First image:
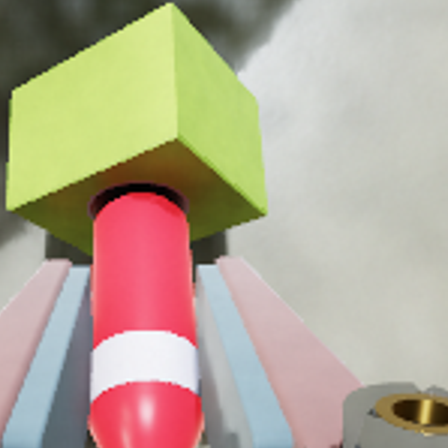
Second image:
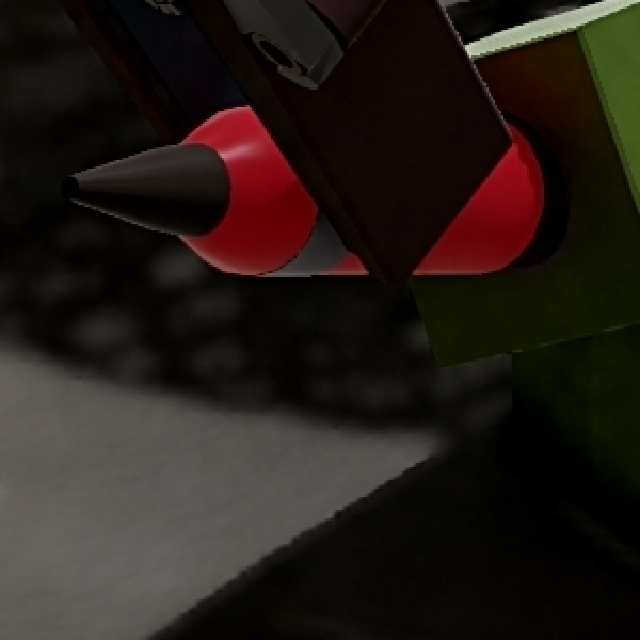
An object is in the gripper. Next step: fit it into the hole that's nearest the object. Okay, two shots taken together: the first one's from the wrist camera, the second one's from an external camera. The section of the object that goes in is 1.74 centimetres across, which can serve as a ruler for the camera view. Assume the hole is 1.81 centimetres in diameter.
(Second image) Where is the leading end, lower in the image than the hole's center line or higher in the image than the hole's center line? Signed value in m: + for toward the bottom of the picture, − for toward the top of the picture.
-0.0002
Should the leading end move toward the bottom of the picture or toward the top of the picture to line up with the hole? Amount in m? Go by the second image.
0.0002 m down
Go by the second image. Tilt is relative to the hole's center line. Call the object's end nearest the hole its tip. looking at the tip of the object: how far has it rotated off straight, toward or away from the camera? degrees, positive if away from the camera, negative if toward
+12°
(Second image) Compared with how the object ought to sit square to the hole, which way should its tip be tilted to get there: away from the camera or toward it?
Toward it
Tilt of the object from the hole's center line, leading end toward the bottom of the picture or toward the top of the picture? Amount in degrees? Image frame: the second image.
14° down
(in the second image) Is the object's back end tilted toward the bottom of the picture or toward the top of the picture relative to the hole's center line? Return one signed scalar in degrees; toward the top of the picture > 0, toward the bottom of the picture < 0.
14
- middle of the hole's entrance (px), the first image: [138, 208]
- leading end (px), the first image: [140, 223]
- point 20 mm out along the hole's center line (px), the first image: [140, 305]
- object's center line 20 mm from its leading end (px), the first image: [143, 303]
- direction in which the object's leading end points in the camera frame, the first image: [-0.01, -0.78, 0.62]
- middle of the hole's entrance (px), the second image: [506, 188]
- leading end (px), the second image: [488, 193]
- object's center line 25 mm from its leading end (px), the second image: [351, 192]
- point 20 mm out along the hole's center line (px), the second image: [384, 239]
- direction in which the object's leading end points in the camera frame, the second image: [0.61, 0.01, 0.79]
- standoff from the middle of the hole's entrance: 0.0034 m
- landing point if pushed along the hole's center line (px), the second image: [509, 185]
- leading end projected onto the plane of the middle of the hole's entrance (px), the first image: [139, 207]
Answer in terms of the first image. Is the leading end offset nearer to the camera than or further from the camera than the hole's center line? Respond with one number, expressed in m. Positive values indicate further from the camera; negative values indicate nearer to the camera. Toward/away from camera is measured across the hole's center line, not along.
-0.0006
